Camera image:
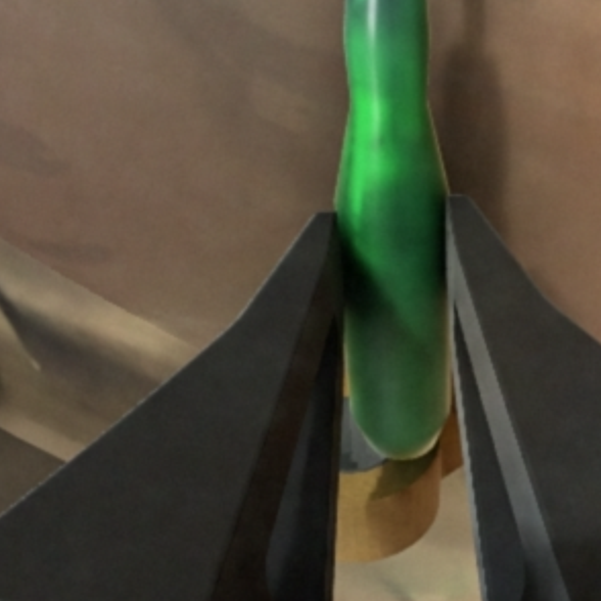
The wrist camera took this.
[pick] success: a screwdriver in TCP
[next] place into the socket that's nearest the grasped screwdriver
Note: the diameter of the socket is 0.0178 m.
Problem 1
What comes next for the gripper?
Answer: Shift the screwdriver 0.009 m to the left and 0.002 m further from the camera. Then guide it straight in.
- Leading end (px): (401, 437)
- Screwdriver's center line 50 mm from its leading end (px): (393, 211)
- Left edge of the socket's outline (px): (299, 433)
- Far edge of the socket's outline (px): (348, 399)
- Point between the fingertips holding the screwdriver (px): (393, 236)
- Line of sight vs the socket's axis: 41°
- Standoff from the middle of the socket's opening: 0.001 m
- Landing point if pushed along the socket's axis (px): (402, 441)
